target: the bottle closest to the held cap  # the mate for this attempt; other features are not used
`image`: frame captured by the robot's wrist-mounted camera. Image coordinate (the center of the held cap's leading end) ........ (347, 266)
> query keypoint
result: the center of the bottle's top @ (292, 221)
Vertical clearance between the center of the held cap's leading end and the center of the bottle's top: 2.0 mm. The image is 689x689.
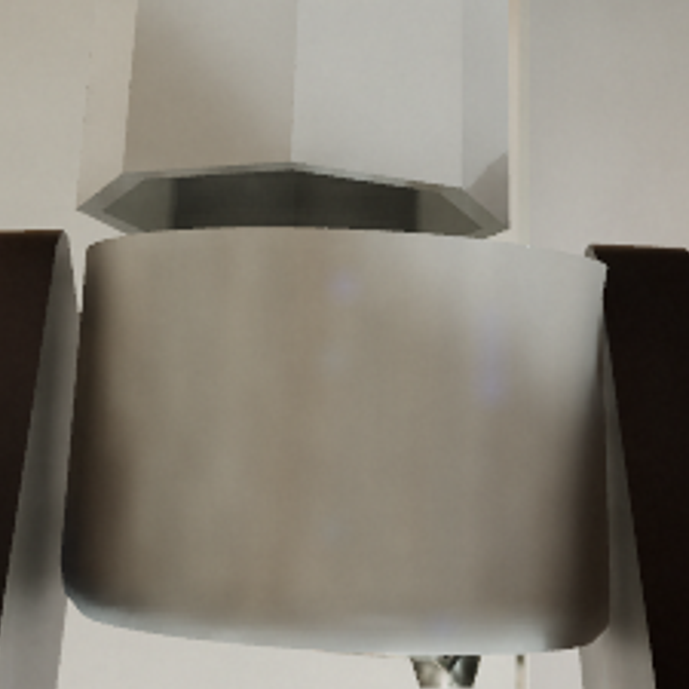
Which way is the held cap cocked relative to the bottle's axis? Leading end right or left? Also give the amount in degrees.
Left, 1 deg
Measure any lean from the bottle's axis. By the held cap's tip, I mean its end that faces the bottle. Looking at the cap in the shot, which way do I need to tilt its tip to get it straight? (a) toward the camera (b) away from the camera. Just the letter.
b
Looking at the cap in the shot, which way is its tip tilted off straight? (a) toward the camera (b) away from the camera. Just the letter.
a
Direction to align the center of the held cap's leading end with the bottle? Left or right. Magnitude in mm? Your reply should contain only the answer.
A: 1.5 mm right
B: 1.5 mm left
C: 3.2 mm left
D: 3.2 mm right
C
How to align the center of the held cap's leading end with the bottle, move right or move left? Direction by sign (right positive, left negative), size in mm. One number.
-3.2
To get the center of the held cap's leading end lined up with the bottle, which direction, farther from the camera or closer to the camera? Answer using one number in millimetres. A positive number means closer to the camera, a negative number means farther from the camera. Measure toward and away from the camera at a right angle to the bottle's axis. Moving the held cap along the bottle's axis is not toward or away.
1.9
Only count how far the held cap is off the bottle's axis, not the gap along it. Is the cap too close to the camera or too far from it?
Too far
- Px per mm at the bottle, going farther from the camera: 4.1
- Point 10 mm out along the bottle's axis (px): (282, 401)
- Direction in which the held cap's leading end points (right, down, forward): [0.05, -0.95, 0.29]
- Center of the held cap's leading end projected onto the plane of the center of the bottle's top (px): (348, 232)
